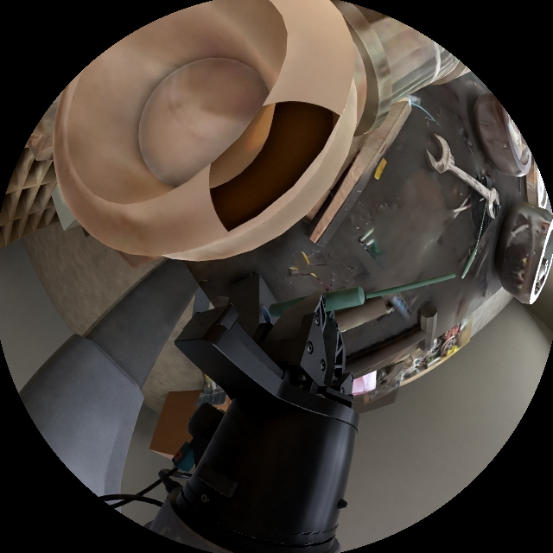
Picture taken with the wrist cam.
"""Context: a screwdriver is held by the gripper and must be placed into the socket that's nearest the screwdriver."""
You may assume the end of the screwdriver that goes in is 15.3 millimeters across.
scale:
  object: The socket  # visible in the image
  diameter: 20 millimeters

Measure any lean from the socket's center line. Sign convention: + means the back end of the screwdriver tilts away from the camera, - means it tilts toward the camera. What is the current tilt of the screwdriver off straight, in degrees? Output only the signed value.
-27.5
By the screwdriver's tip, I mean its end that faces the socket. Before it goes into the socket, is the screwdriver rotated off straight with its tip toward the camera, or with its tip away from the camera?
It's rotated with its tip away from the camera.
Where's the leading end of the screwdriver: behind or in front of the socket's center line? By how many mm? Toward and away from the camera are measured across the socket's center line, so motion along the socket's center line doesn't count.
Unclear from this view: somewhere between 6.0 mm in front and 9.0 mm behind. I'd look again from closer, or from another side.
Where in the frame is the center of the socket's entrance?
(266, 316)
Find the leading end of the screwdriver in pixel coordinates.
(271, 310)
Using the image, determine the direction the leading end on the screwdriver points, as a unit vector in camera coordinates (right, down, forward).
[-0.75, 0.23, 0.62]
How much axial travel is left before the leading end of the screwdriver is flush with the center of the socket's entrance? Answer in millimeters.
7.8 mm
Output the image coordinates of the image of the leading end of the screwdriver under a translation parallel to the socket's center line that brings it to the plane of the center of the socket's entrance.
(264, 313)
